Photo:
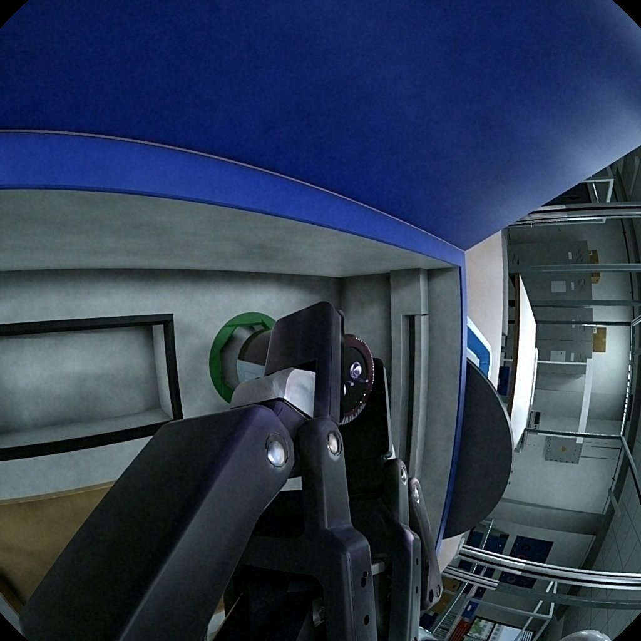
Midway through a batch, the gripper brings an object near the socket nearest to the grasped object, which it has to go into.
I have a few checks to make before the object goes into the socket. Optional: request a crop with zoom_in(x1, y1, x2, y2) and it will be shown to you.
zoom_in(190, 250, 390, 450)
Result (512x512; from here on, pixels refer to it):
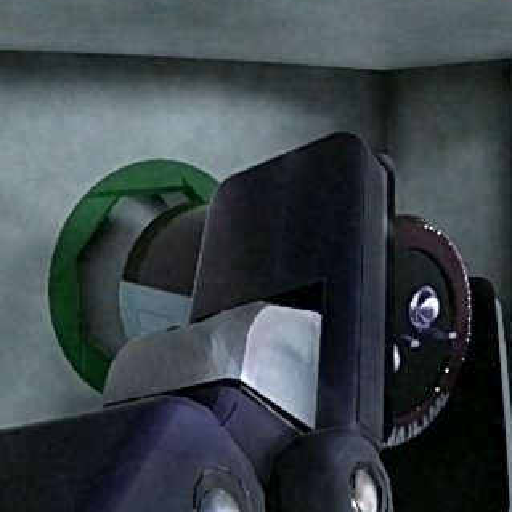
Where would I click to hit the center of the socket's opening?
(161, 284)
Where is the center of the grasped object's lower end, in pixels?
(192, 290)
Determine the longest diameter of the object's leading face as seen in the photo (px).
177 px
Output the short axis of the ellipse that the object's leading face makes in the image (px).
143 px
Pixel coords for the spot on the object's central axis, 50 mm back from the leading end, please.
(431, 339)
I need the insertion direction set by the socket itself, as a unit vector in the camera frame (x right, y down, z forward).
[-0.72, -0.01, 0.69]
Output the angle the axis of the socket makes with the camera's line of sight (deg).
34°
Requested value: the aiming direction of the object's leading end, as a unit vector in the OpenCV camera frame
[-0.72, -0.02, 0.70]
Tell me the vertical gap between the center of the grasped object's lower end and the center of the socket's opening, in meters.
0.0069 m
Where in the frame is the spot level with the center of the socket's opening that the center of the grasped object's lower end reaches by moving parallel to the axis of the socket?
(170, 285)
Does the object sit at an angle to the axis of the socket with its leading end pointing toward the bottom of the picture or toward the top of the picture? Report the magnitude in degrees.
0°
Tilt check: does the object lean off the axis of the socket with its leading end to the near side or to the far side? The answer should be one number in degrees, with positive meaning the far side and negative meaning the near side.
0
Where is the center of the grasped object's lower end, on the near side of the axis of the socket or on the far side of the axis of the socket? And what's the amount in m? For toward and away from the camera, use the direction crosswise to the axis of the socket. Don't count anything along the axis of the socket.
far side, 0.0018 m
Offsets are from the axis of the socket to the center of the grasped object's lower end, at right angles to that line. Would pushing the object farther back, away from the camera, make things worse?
Yes
